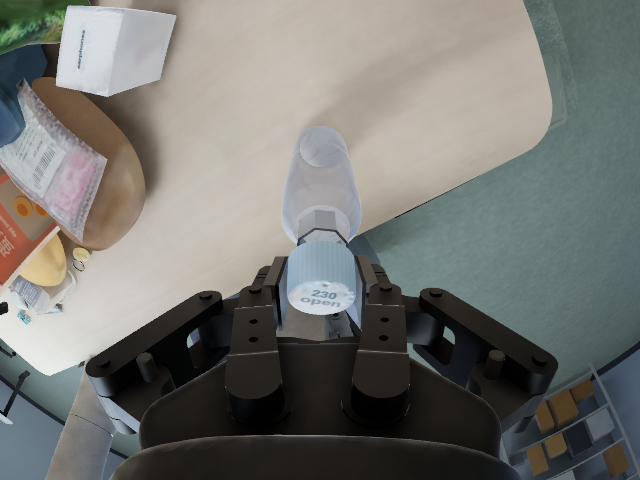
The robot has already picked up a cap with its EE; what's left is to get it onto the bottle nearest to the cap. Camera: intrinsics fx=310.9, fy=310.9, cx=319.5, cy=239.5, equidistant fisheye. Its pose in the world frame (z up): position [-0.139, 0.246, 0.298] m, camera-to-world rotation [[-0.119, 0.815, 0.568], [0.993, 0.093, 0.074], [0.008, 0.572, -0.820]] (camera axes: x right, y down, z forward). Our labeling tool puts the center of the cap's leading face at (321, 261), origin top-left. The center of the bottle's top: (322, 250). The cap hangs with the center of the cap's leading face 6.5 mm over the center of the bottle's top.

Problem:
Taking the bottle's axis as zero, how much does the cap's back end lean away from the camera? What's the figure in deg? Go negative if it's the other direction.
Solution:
13
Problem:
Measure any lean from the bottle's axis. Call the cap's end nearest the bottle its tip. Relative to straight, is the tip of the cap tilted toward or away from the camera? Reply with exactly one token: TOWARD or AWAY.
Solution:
TOWARD
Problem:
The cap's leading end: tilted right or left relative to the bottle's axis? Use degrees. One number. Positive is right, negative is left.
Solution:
1
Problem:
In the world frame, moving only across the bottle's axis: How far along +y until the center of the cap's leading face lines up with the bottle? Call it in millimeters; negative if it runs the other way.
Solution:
0.2
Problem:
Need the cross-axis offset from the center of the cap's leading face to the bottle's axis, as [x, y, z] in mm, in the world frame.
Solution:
[-2.5, 0.2, 0.0]
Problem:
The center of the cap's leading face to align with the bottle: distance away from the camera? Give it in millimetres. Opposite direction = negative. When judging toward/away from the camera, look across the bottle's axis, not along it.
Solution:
-2.5
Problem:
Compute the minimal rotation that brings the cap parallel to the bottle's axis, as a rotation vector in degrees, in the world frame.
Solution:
[1, -13, 0]
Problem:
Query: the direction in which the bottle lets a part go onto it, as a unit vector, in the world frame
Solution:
[0.00, 0.00, -1.00]
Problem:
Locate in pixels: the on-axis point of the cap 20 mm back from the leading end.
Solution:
(321, 295)
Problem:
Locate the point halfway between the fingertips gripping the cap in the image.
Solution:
(321, 278)
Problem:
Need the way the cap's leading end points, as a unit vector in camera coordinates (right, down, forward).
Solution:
[0.00, -0.75, 0.67]
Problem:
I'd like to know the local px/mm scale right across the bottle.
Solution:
1.9
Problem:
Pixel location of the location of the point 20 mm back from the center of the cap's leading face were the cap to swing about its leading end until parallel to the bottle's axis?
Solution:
(321, 288)
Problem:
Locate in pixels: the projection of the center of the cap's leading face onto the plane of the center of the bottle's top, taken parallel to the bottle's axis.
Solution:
(321, 253)
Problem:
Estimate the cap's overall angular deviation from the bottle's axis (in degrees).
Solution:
13°
